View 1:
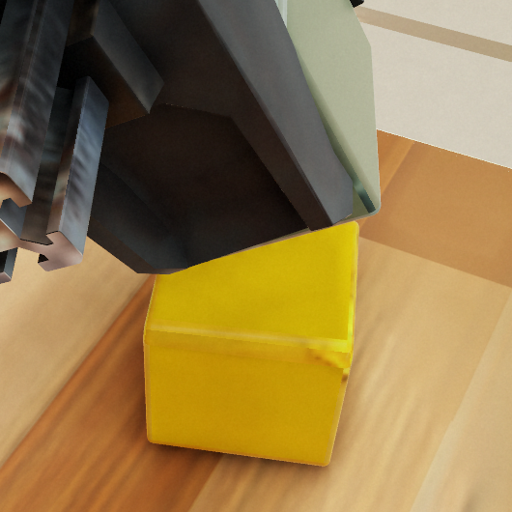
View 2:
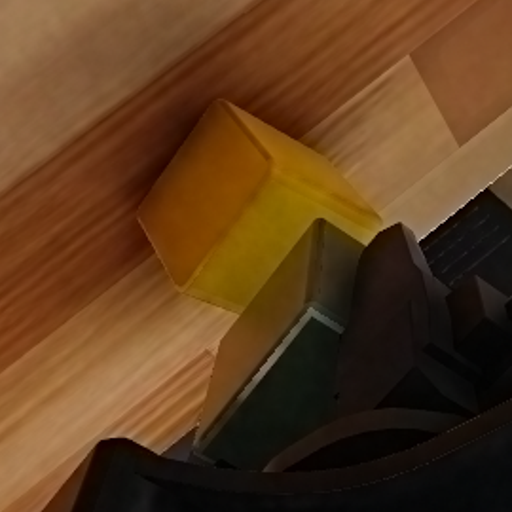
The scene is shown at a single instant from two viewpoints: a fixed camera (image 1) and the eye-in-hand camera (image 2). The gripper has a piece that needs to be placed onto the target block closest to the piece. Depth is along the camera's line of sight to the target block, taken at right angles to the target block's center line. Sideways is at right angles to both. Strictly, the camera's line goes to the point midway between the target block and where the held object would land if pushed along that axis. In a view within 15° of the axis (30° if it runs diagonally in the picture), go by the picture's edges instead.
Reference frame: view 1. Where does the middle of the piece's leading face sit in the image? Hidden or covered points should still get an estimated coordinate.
[270, 163]
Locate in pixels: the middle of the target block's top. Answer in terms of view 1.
[256, 270]
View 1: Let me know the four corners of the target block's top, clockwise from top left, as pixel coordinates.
[172, 198], [361, 216], [355, 354], [141, 329]
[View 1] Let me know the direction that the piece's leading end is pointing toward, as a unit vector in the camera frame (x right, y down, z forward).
[0.53, 0.51, 0.68]
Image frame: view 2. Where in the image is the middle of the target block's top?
[289, 260]
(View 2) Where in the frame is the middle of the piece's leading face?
[340, 324]
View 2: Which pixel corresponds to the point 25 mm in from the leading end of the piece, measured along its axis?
[337, 411]
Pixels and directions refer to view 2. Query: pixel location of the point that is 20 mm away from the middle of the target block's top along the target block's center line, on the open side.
[337, 324]
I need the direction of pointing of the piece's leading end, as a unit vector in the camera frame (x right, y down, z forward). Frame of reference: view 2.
[-0.06, -0.41, 0.91]
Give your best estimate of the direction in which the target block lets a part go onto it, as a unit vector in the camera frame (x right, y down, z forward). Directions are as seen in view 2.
[-0.50, -0.52, 0.69]
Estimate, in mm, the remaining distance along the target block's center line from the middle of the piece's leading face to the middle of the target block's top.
19.9 mm
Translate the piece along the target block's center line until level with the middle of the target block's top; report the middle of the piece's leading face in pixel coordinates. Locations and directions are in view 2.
[292, 259]
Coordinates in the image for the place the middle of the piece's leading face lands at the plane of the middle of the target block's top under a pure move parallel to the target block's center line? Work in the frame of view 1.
[260, 269]
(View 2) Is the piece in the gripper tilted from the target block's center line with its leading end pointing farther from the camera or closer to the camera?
Farther
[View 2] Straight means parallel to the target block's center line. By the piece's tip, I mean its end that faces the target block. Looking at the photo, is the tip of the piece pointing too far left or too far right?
It's pointing too far right.
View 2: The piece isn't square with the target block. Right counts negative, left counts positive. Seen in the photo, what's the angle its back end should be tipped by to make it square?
-18°
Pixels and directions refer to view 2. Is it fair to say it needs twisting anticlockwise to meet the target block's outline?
No
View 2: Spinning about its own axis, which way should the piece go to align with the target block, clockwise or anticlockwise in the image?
It should go clockwise.
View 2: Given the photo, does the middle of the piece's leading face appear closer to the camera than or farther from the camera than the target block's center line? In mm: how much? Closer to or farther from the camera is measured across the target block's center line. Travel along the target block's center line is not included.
Farther, 0.4 mm
